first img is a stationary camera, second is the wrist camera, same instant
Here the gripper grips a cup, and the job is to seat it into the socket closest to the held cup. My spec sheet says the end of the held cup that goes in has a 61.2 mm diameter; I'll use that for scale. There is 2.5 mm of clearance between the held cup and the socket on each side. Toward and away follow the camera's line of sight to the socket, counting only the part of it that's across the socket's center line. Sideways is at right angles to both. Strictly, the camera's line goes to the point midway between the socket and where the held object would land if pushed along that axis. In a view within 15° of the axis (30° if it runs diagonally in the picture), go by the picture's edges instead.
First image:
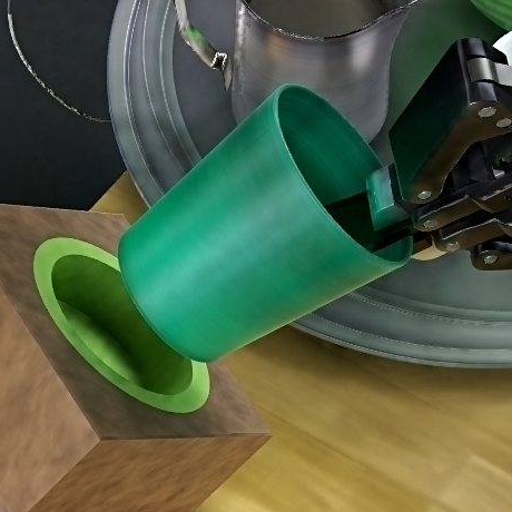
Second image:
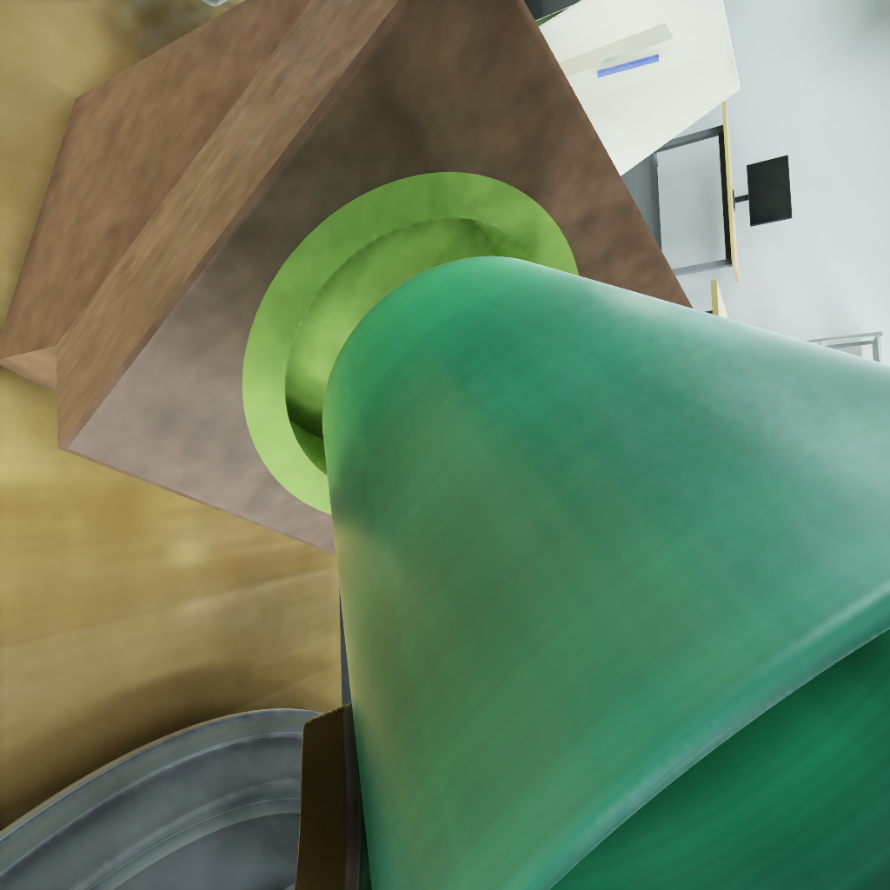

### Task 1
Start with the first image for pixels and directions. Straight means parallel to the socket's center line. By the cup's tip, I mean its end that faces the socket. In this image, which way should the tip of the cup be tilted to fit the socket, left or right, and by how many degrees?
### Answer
Right, 9.1 degrees
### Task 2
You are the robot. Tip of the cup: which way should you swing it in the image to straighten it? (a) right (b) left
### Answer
a
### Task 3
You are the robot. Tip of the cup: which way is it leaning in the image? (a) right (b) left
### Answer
b
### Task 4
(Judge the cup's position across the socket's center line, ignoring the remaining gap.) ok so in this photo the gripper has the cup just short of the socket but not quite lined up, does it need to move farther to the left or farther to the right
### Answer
farther to the left
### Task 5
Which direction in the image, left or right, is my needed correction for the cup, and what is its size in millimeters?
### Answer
Left, 4.8 mm
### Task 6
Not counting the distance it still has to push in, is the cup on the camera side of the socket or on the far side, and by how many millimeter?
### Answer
On the camera side, 3.0 mm.
